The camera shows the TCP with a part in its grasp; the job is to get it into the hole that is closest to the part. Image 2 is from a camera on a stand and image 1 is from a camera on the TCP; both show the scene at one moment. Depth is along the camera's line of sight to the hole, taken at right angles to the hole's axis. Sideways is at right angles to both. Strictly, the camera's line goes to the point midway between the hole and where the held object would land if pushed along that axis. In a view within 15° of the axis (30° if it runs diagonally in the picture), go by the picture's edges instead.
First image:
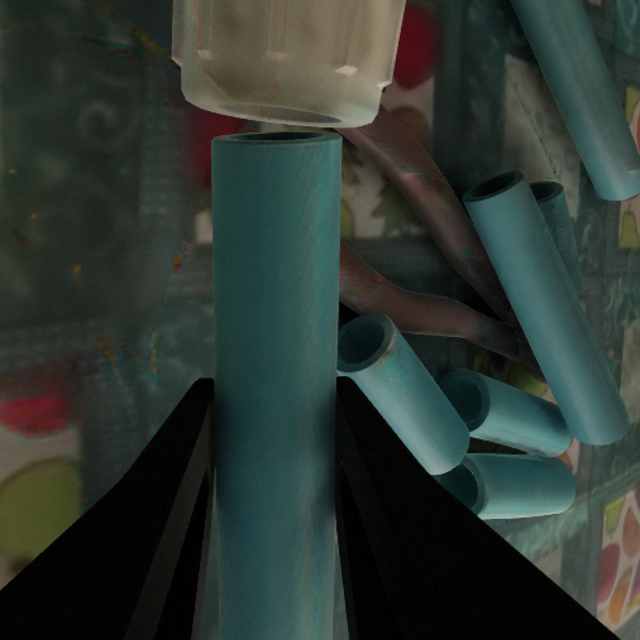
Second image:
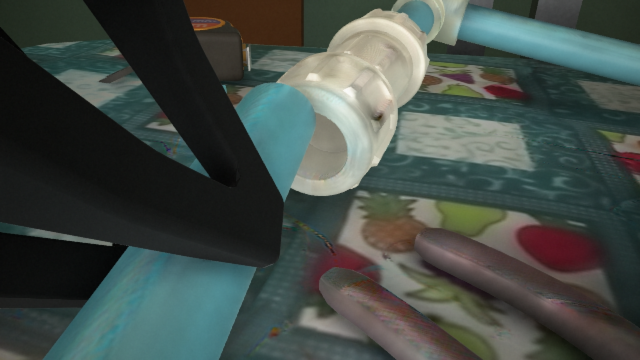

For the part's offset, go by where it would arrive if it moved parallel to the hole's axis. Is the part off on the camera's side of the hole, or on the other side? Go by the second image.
the camera's side
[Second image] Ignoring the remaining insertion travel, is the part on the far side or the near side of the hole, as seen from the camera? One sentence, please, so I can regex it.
It is on the near side.
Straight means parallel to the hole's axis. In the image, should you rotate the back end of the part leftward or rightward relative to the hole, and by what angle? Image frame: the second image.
Leftward, 8°
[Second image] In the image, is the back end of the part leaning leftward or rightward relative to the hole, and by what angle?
Rightward, 8°
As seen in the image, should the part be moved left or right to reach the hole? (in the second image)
Right
